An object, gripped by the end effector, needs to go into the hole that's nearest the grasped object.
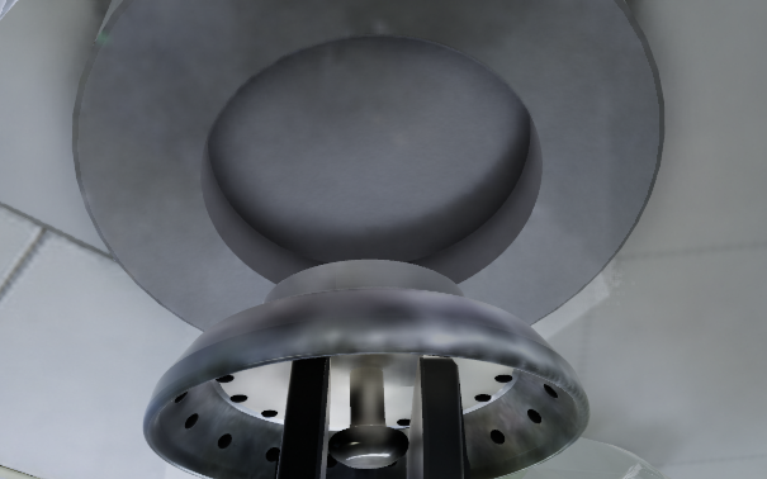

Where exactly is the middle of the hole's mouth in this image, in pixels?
x=373, y=188
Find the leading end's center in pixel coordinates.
x=364, y=309
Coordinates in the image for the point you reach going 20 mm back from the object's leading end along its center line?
x=367, y=406
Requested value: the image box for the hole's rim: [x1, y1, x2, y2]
[200, 34, 542, 304]
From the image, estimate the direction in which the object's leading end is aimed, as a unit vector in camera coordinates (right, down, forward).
[-0.04, -0.85, 0.52]
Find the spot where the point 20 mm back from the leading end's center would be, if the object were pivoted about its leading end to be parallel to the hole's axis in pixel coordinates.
x=368, y=391
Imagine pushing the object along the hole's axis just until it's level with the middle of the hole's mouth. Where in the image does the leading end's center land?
x=359, y=218
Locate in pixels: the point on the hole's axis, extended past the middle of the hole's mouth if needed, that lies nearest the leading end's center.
x=379, y=279
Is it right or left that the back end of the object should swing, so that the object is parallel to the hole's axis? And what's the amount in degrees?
1° right
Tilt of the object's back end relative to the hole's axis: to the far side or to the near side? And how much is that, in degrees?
16° to the far side
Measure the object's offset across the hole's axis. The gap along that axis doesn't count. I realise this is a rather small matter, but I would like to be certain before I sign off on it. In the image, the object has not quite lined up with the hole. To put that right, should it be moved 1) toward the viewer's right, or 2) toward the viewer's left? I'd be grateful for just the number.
1
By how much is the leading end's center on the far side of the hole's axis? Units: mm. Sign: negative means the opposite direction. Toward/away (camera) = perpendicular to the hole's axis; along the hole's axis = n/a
8.3
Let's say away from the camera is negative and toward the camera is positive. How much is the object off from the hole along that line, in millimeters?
-8.3 mm
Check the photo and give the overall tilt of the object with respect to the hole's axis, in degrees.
16
